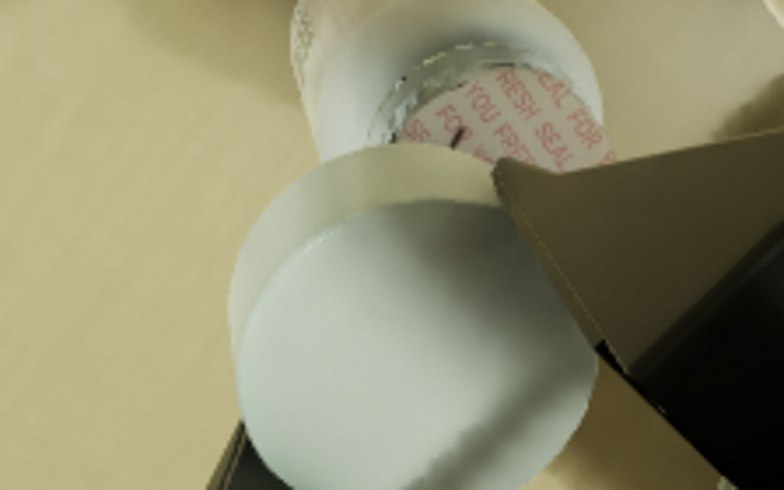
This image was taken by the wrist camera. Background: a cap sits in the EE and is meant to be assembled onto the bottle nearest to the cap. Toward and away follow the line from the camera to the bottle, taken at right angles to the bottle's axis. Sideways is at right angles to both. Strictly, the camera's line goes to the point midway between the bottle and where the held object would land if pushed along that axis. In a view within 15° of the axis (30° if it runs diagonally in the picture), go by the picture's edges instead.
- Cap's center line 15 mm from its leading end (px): [419, 361]
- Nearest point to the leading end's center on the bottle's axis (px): [549, 256]
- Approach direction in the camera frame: [-0.11, -0.23, 0.97]
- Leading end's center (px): [396, 298]
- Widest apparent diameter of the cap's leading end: 334 px
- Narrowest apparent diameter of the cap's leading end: 296 px
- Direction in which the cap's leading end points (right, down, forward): [-0.12, -0.24, 0.96]
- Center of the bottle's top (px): [504, 188]
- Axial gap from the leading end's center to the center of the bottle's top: 22.7 mm
